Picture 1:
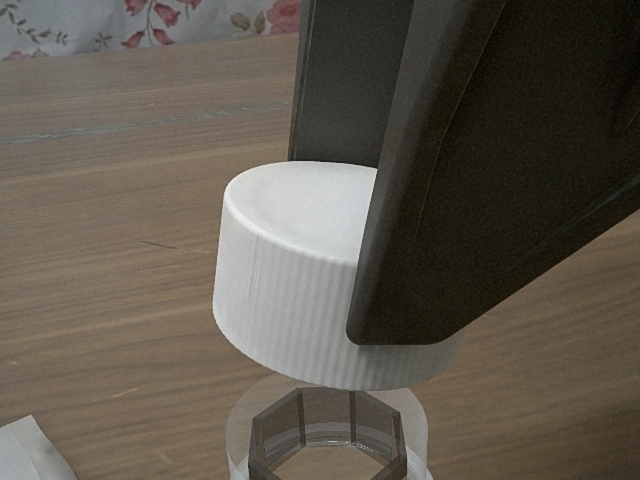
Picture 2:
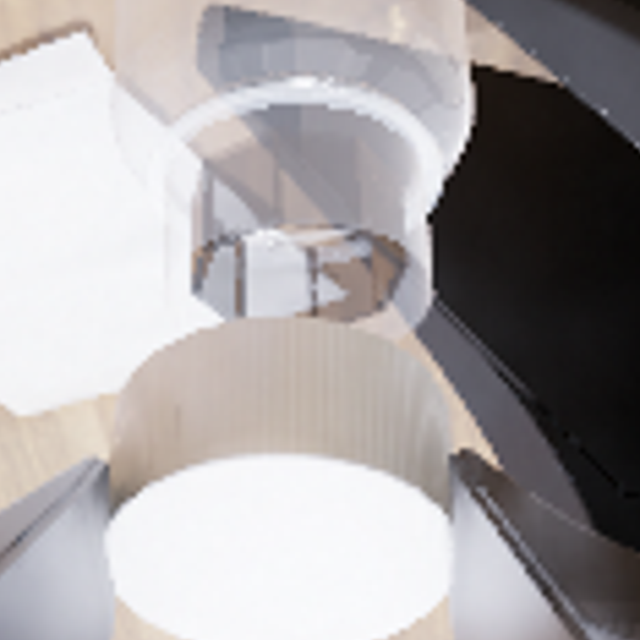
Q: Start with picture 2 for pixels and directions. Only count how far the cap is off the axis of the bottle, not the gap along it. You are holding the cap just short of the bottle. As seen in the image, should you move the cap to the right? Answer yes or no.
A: Yes
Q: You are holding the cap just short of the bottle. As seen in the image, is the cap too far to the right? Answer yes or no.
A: No
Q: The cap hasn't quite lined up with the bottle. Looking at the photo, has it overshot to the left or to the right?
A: It has overshot to the left.
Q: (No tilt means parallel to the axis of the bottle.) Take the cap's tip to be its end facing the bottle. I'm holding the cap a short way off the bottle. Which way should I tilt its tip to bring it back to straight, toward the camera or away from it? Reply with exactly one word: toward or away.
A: toward
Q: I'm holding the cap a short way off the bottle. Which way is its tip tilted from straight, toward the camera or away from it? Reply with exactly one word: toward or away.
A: away
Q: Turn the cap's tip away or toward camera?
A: toward
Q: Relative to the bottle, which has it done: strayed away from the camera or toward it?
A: toward
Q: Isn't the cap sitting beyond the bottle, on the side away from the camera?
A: No
